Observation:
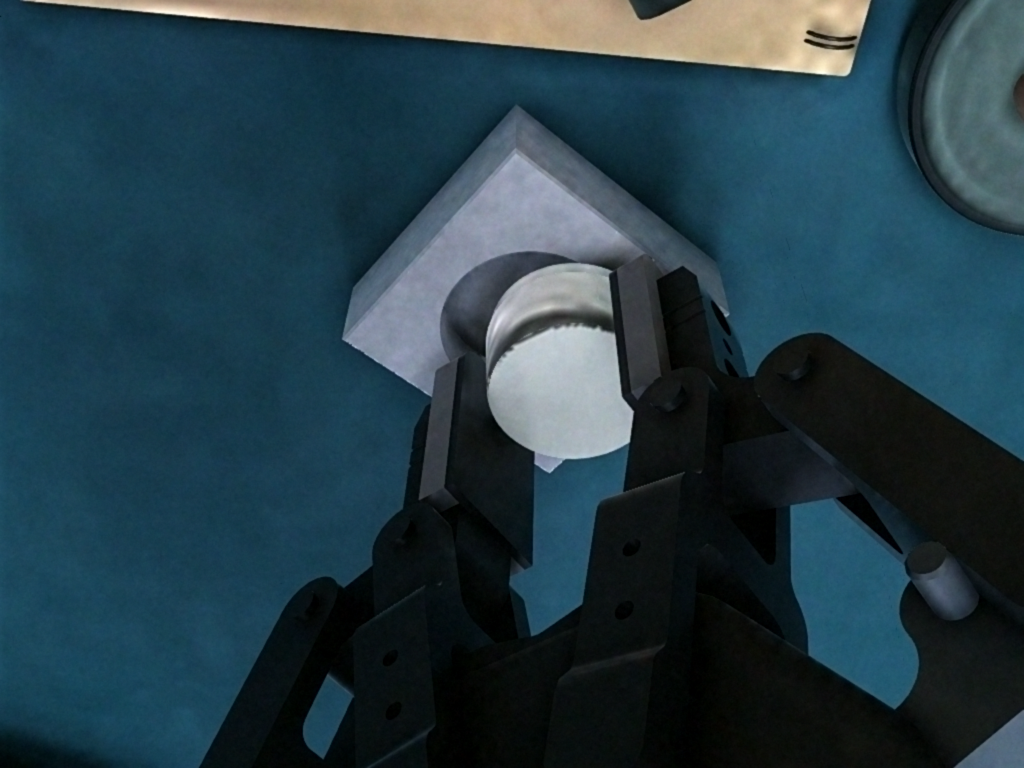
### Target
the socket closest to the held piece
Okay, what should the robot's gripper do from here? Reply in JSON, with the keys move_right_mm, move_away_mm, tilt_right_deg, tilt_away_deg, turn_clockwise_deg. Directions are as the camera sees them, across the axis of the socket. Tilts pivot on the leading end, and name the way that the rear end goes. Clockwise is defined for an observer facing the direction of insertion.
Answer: {"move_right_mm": -7.6, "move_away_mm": 0.0, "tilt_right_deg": 1, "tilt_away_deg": 0, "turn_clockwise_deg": 0}
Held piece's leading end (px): (571,332)
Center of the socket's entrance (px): (530,329)
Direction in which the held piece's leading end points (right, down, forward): [0.02, -0.60, 0.80]
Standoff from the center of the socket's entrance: 1.2 mm
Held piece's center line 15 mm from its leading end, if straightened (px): (574,380)
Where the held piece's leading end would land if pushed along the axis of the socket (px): (571,328)
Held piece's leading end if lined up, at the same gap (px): (530,333)
